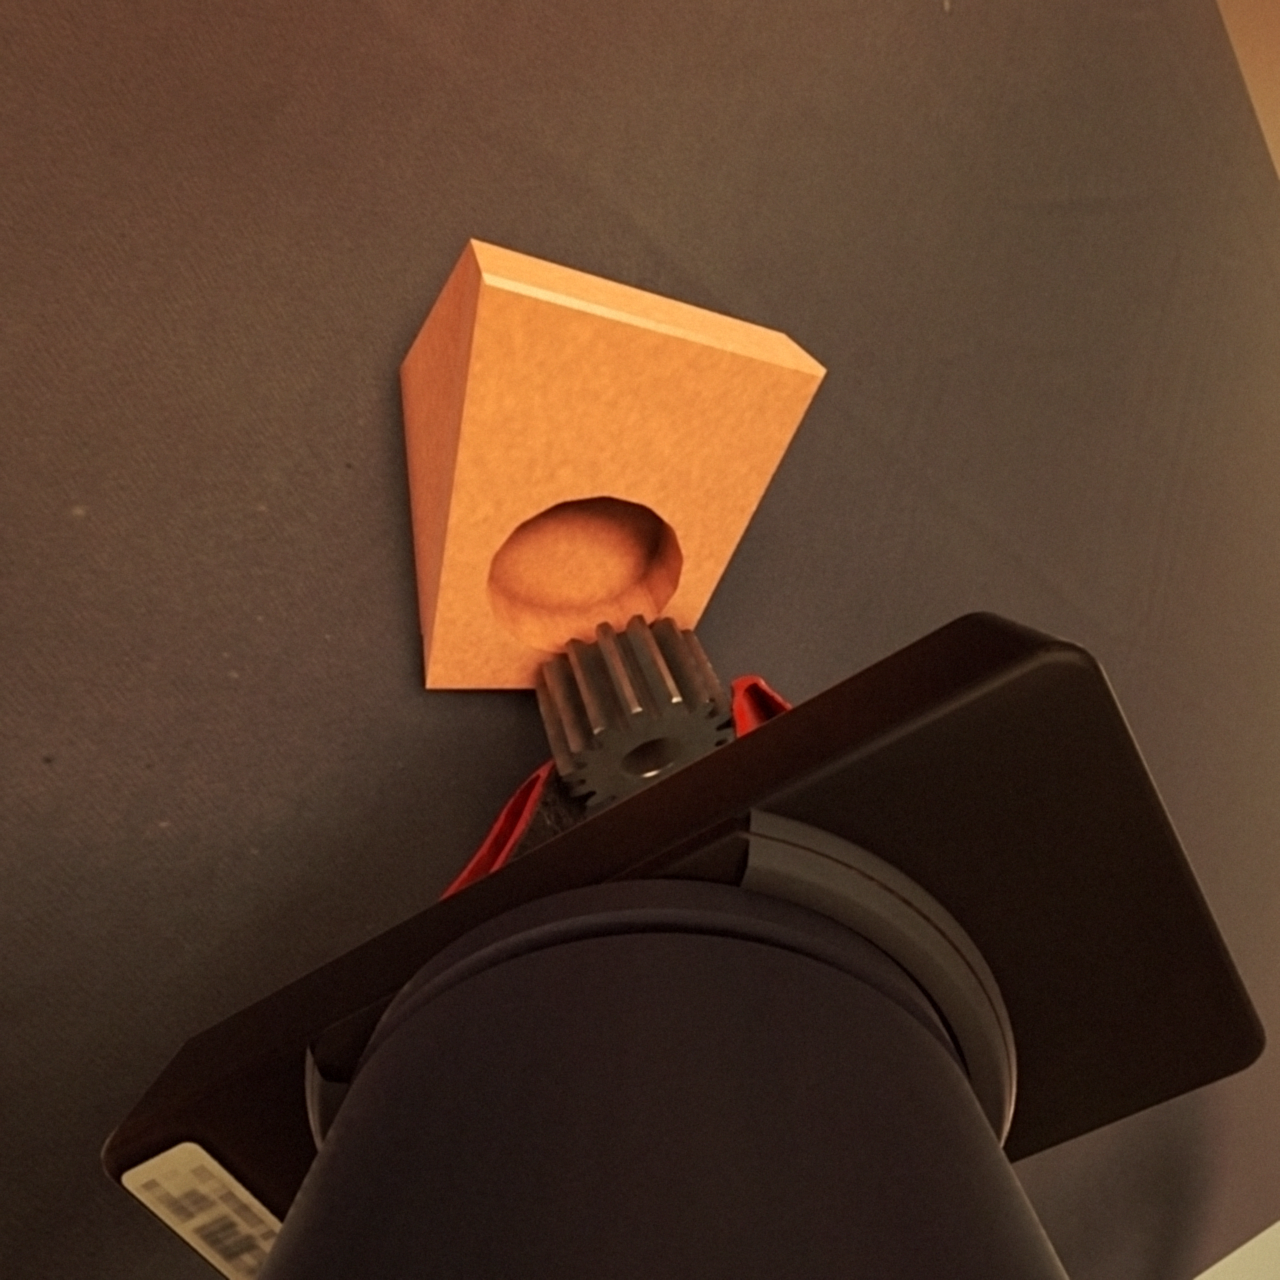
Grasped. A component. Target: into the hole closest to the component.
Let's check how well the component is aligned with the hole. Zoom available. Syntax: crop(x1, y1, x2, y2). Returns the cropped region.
crop(310, 320, 840, 850)
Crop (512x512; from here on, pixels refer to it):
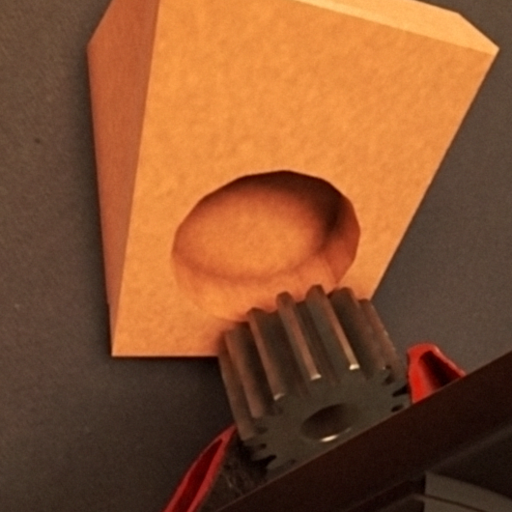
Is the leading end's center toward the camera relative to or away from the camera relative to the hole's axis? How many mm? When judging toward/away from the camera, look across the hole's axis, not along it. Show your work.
Leading end at [298, 341], hole at [268, 254]
Gap along the axis ≈ 2.6 mm
Pushed straight in, it lands at [296, 334]
Its miss has a component of 84.3 px away from the camera
Scale that way ≈ 2.82 px/mm
Offset = 84.3 / 2.82 = 29.9 mm
Answer: away, 29.9 mm
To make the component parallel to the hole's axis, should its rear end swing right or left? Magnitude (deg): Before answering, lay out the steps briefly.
Leading end at [298, 341]
20 mm back along its center line: [323, 405]
If it were straight, that would be at [320, 404]
The difference has a component of 3.1 px right
At about 4.21 px/mm, that's 3.1 / 4.21 = 0.7 mm
Its rear end leans asin(0.7 / 20) = 2° that way, so its leading end points left
Answer: left, 2 deg
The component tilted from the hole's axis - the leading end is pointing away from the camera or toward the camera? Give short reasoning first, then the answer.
If it were straight, the component would be seen about 51° from end-on
It's seen about 54° from end-on
Its rear end leans 54 - 51 = 3° away from the camera, so its leading end points toward the camera
Answer: toward
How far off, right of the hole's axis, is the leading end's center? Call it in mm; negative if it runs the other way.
0.1
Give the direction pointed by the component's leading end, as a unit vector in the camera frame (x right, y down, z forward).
[-0.32, -0.72, 0.62]
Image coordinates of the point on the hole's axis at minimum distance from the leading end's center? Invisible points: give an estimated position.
[271, 261]
